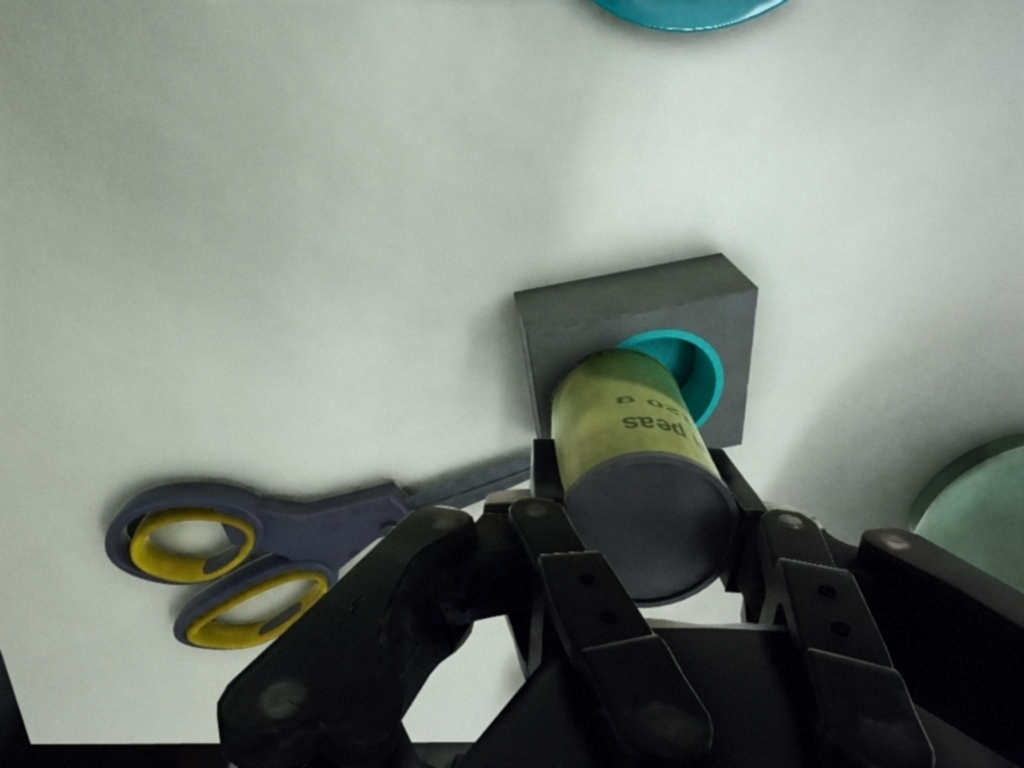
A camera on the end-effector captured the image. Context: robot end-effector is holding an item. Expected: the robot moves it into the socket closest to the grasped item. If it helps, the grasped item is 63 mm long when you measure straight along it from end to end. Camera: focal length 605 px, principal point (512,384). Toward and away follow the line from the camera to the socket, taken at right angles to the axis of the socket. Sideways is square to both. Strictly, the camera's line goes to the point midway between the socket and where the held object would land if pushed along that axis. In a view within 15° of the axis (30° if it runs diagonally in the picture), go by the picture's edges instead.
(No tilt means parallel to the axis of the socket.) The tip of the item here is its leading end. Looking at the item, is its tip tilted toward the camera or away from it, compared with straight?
away
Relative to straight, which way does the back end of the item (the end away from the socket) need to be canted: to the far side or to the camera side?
Far side
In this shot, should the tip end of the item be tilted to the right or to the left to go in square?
It should be tilted to the left.
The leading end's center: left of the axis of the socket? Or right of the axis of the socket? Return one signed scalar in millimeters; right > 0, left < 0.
-12.9
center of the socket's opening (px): (652,395)
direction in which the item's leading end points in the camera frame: [0.03, -0.43, 0.90]
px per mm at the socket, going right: 3.1
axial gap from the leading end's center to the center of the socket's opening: 5.4 mm
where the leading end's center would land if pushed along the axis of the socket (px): (611,400)
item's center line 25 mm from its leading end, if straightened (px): (638,463)
